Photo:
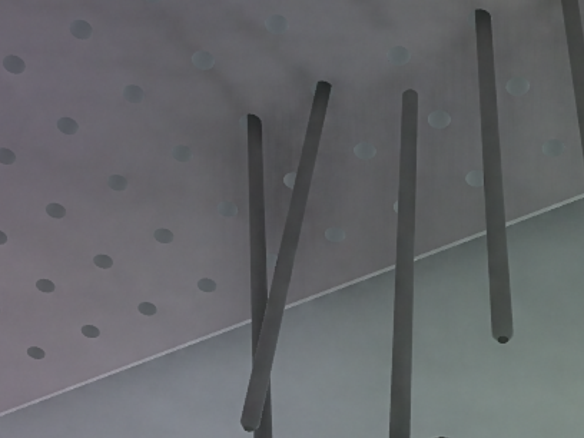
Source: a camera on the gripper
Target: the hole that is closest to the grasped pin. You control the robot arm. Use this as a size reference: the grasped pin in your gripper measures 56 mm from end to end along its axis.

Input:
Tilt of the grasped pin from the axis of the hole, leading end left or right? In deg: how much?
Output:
1 degree left

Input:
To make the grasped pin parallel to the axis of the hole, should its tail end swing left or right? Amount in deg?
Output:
1 degree left

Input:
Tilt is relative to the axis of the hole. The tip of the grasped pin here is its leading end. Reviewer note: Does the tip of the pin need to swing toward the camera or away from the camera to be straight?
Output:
The tip needs to swing 3° away from the camera.

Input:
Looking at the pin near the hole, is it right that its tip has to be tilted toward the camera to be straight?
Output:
No
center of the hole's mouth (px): (398, 55)
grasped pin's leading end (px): (410, 92)
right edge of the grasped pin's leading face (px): (418, 92)
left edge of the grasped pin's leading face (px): (402, 91)
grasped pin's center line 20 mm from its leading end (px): (406, 225)
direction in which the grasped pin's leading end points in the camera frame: [0.05, -0.70, 0.72]
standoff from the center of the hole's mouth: 7 mm
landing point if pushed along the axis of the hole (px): (412, 56)
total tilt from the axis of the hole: 3 degrees
